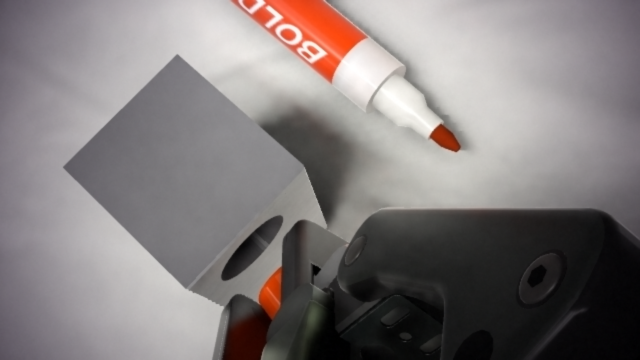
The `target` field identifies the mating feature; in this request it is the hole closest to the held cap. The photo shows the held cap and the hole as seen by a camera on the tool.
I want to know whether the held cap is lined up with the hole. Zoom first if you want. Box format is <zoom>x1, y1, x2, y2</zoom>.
<zoom>180, 160, 340, 320</zoom>
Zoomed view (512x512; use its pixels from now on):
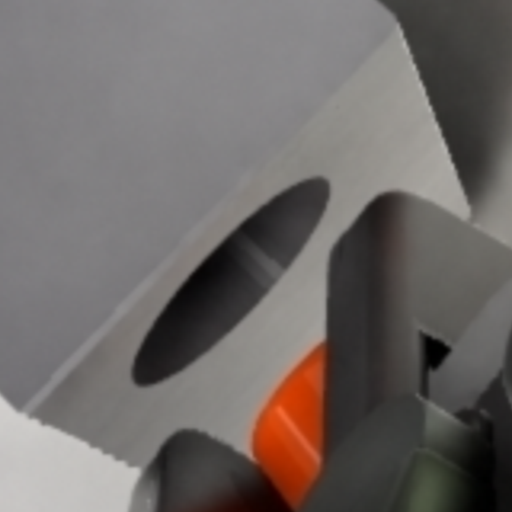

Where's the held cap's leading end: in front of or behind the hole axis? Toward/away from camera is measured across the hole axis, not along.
in front

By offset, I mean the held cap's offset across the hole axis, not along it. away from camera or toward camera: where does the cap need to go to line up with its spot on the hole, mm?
away from camera, 3.0 mm

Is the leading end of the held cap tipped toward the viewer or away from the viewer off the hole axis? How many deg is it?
8 degrees away

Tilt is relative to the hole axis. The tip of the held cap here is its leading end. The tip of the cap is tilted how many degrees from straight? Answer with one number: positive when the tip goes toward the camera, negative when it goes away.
-8°

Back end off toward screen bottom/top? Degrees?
Toward screen bottom, 5°

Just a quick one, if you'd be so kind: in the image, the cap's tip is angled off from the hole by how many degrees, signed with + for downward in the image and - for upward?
-5°

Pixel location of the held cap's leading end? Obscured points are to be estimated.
[339, 377]

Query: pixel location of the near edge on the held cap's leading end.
[311, 349]

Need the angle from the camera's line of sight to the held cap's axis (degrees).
71

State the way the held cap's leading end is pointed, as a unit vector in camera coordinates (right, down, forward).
[-0.65, -0.65, 0.39]

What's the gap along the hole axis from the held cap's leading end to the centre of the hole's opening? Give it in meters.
0.0113 m

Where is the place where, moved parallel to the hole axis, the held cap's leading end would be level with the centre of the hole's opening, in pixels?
[227, 272]
